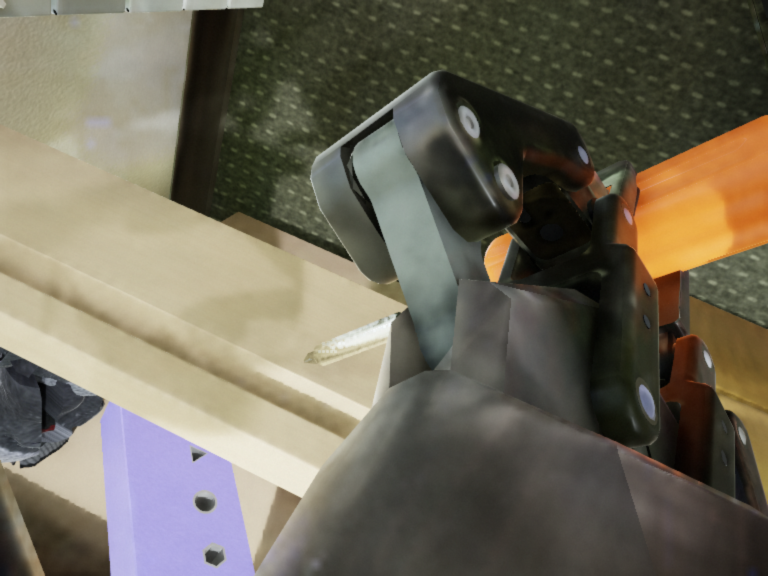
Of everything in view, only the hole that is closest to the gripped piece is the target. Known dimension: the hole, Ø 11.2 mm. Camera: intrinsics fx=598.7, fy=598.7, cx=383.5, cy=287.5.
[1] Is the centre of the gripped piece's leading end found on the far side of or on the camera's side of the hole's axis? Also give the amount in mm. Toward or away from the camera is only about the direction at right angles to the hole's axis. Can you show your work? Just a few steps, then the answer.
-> Leading end at (304, 361), hole at (205, 501)
Gap along the axis ≈ 121.4 mm
Pushed straight in, it lands at (205, 501)
Its miss has a component of 0.1 px towards the camera
Scale that way ≈ 1.69 px/mm
Offset = 0.1 / 1.69 = 0.1 mm
=> Camera's side, 0.1 mm
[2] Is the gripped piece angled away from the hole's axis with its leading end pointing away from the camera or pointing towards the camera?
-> Away
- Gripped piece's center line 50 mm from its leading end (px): (387, 328)
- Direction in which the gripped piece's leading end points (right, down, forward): [-0.72, 0.33, 0.61]
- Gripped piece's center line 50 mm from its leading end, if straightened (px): (360, 282)
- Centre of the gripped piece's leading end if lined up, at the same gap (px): (304, 361)
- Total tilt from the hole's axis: 25°
